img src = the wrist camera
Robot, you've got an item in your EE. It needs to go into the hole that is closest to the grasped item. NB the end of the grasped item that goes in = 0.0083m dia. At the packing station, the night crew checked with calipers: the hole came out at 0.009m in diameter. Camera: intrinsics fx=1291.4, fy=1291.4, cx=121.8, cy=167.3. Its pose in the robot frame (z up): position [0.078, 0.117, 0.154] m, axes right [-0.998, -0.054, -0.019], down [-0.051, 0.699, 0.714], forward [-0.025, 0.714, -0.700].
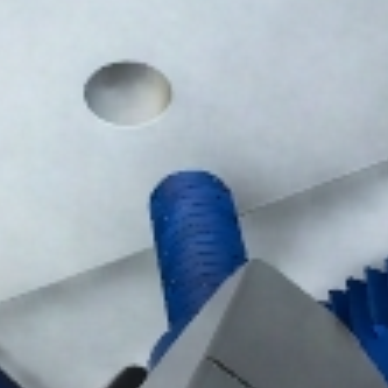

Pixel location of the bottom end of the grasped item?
(190, 201)
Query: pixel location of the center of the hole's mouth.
(128, 95)
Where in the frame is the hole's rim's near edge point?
(127, 62)
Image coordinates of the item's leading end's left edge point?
(147, 204)
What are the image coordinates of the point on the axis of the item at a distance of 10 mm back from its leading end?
(204, 273)
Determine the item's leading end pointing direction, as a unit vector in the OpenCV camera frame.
[-0.09, -0.64, 0.76]
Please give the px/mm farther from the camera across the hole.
7.1
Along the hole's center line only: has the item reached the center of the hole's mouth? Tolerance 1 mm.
no
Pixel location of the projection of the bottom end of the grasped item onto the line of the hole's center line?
(125, 187)
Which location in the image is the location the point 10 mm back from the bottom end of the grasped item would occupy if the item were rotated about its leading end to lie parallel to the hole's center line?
(192, 280)
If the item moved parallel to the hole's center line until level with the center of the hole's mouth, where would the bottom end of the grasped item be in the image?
(188, 109)
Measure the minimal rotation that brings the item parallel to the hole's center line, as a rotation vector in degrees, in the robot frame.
[-6, 6, 0]
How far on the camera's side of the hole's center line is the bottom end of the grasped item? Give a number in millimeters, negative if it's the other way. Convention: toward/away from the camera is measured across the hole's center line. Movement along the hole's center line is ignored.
-1.9
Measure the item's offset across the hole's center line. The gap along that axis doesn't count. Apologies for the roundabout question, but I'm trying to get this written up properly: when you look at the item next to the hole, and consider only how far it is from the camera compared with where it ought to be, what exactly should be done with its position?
Move it closer to the camera
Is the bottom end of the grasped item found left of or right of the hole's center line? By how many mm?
right, 6.3 mm
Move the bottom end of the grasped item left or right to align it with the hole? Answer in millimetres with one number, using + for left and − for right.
6.3
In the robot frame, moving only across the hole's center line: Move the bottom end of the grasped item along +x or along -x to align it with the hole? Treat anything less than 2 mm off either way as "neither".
+x
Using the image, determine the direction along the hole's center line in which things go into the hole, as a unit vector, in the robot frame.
[0.00, 0.00, -1.00]
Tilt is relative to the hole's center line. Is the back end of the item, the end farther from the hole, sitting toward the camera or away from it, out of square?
Toward the camera
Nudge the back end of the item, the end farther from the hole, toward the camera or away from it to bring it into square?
Away from it
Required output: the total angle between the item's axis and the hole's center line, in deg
8°
